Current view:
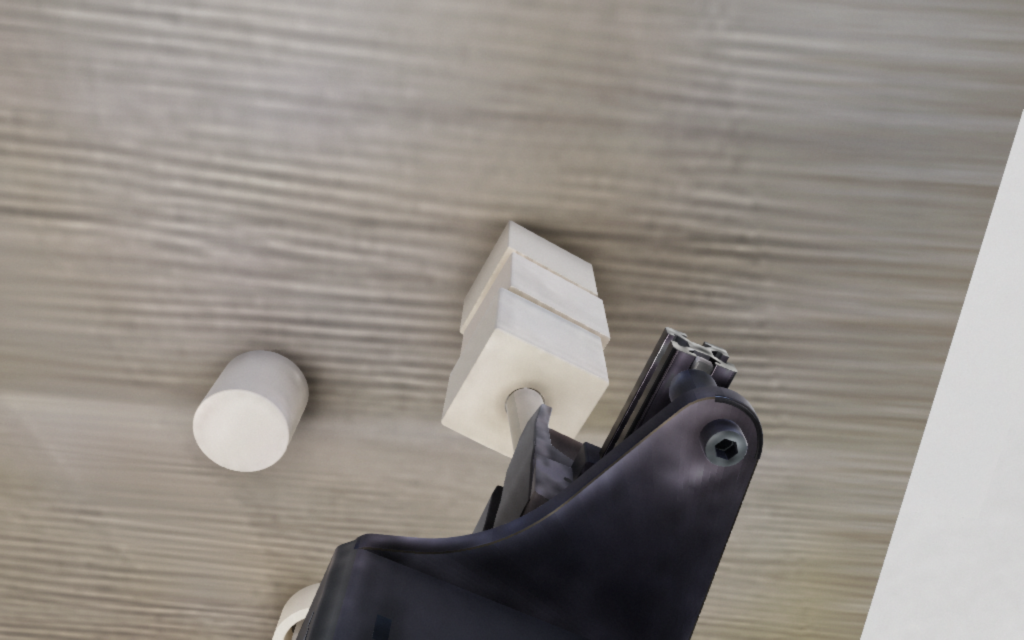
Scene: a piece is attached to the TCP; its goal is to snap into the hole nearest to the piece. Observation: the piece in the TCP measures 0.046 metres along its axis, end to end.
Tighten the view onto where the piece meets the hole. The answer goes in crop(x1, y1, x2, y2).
crop(480, 340, 580, 440)
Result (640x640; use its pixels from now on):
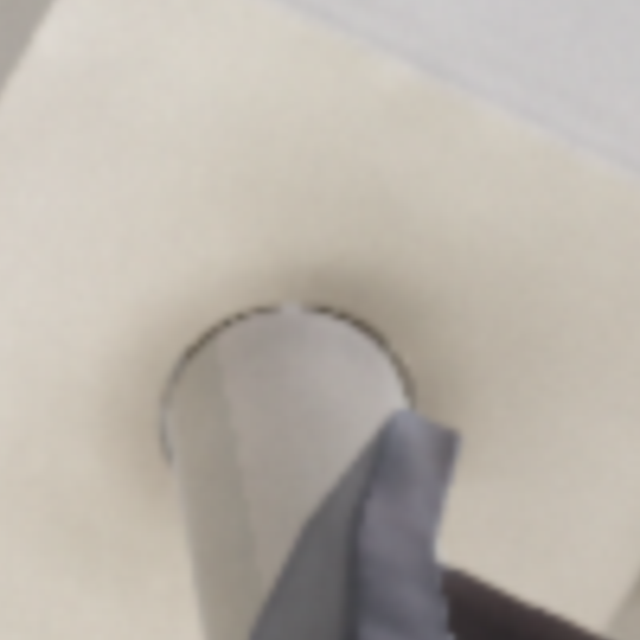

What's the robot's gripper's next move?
Swing the piece's tail end 5 deg to the left, pivoting on its leading end. Move the piece 2.5 mm away from the viewer. Then push it straight in.
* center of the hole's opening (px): [290, 420]
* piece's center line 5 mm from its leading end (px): [298, 473]
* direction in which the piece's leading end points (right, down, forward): [-0.08, -0.35, 0.93]
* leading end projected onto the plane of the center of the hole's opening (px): [285, 358]
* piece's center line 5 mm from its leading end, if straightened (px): [285, 476]
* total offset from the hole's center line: 2.5 mm
